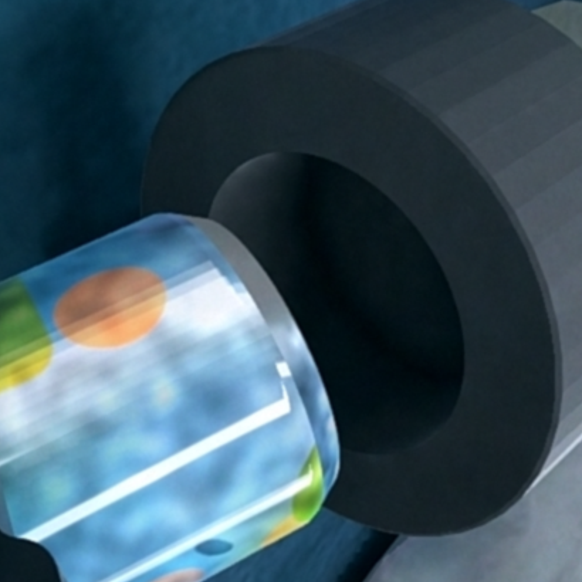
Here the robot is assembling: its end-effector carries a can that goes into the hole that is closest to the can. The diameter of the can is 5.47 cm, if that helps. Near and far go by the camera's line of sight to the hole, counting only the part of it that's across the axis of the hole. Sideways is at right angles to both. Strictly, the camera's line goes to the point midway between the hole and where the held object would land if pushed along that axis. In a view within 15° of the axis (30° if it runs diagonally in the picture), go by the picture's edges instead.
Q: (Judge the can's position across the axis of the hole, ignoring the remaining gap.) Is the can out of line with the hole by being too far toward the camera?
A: Yes
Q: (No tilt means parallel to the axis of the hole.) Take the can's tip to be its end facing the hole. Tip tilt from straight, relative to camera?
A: 21.8° toward the camera.
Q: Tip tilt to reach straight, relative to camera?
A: 21.8° away from the camera.
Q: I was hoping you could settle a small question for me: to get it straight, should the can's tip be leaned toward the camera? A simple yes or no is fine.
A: No
